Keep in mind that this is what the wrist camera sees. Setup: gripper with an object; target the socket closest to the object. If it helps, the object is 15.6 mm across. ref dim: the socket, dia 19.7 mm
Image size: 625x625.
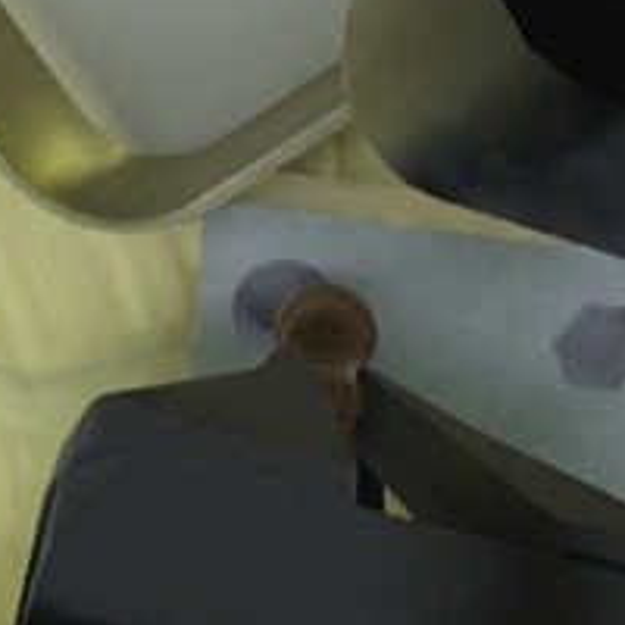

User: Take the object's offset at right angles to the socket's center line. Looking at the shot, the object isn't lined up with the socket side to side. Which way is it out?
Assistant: Right
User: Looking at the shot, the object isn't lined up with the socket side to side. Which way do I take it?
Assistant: Left
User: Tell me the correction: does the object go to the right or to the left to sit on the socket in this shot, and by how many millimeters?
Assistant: To the left, 6.8 millimeters
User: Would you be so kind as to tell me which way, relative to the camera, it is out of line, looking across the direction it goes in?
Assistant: Toward the camera
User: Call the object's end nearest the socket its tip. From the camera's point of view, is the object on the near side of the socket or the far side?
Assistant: The near side.
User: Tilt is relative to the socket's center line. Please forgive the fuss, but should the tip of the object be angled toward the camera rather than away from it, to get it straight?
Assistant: No
